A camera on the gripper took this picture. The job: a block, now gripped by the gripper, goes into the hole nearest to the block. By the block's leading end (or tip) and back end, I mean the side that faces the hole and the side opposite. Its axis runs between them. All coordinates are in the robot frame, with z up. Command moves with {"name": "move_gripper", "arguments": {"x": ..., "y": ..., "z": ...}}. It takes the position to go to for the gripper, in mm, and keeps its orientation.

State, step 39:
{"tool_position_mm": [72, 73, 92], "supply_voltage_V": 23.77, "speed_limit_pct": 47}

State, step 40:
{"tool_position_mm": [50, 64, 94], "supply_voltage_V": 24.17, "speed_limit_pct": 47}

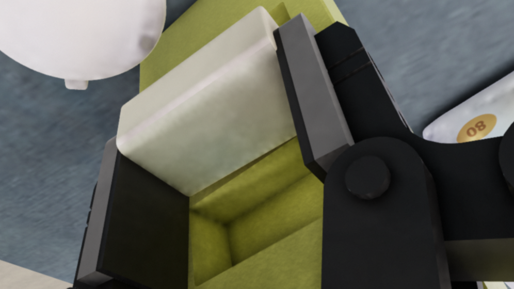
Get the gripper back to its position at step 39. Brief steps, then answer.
Now at [50, 64, 94]
Move by [22, 9, -2]
x: 50 + 22 = 72
y: 64 + 9 = 73
z: 94 - 2 = 92
=> {"name": "move_gripper", "arguments": {"x": 72, "y": 73, "z": 92}}
